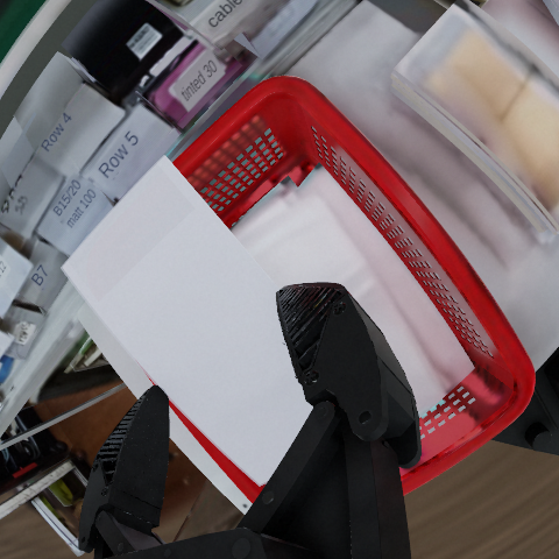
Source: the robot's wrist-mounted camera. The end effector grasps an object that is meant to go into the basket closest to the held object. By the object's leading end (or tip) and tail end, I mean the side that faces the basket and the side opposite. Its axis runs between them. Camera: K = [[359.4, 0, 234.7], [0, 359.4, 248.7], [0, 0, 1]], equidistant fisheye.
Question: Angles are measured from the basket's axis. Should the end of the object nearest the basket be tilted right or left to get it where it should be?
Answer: right
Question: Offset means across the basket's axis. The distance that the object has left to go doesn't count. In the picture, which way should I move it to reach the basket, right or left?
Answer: right
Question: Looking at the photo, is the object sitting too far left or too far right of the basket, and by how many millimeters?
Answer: Too far left, 39 mm
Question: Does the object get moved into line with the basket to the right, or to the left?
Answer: right
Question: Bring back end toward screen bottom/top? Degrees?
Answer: Toward screen top, 8°
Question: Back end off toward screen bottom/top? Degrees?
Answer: Toward screen bottom, 8°
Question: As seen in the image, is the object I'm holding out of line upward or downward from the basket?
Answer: downward
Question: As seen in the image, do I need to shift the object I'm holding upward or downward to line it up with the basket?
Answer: upward
